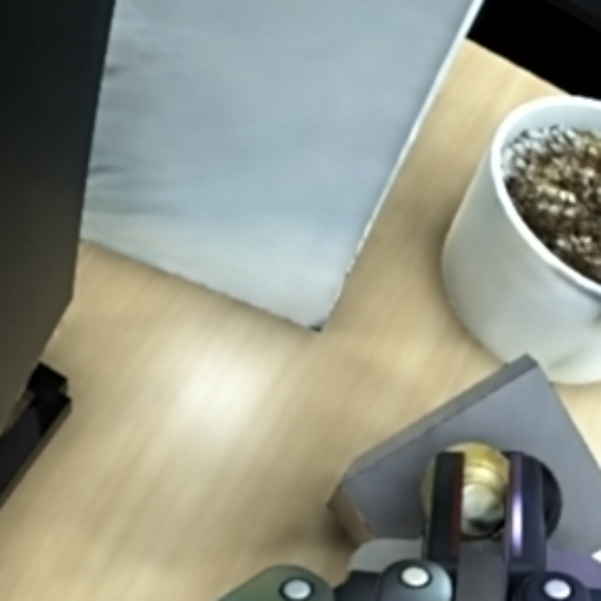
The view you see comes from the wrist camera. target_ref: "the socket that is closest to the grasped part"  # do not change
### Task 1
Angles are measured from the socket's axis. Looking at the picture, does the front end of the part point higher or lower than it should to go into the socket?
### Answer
lower

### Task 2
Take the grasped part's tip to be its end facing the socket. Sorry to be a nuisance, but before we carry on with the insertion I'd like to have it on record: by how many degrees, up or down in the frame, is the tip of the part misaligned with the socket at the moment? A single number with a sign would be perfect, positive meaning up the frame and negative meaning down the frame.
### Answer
-5°
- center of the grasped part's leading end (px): (470, 492)
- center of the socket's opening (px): (508, 504)
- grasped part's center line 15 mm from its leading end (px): (473, 500)
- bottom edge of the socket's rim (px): (507, 557)
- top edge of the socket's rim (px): (509, 450)
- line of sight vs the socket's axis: 13°
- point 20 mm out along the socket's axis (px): (514, 526)

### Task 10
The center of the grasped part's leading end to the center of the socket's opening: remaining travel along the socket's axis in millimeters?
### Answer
Can't tell exactly when looking along the axis: roughly 0 to 9 mm. A side view would settle it.
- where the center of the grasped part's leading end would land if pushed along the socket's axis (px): (469, 490)
